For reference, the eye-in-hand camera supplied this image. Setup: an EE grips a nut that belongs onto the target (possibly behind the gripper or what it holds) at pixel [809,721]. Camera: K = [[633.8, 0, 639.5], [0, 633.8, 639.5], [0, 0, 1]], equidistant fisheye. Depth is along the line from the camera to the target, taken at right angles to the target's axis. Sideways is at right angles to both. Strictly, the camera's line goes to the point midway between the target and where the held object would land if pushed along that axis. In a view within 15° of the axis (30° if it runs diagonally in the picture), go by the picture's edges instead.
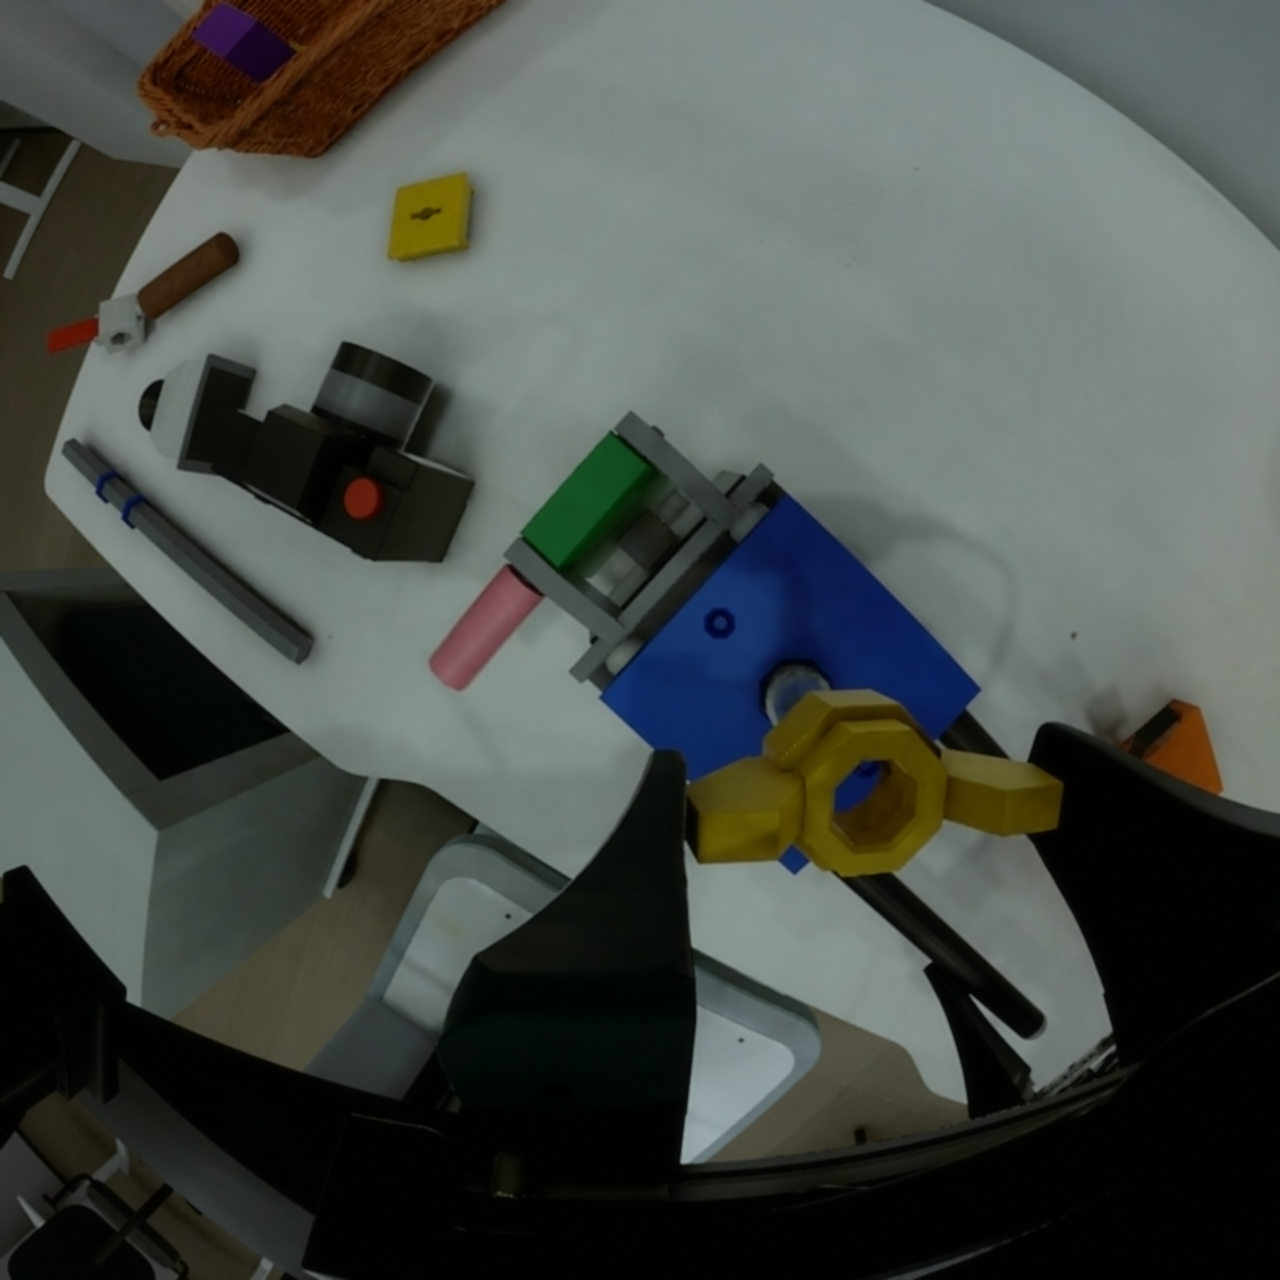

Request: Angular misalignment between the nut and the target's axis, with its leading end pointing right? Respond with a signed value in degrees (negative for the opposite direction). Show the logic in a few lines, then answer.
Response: Leading end at (836, 765)
30 mm back along its center line: (884, 811)
If it were straight, that would be at (861, 815)
The difference has a component of 22.4 px right
At about 5.63 px/mm, that's 22.4 / 5.63 = 4.0 mm
Its tail end leans asin(4.0 / 30) = 8° that way, so its leading end points left
So: -8
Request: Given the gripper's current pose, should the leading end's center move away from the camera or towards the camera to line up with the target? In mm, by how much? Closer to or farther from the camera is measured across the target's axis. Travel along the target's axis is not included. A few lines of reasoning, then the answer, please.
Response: Leading end at (836, 765), target at (809, 721)
Gap along the axis ≈ 25.6 mm
Pushed straight on, it lands at (820, 736)
Its miss has a component of 18.4 px away from the camera
Scale that way ≈ 3.68 px/mm
Offset = 18.4 / 3.68 = 5.0 mm
So: Towards, 5.0 mm
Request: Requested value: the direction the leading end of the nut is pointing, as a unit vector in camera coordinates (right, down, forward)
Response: [0.00, -0.08, 1.00]
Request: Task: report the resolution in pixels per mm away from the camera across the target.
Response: 3.7
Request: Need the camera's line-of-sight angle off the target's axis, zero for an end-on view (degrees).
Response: 15 degrees
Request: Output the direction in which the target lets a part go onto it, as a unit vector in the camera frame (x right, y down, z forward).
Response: [0.14, -0.11, 0.98]
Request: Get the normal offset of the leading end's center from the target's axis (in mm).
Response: 5.1 mm
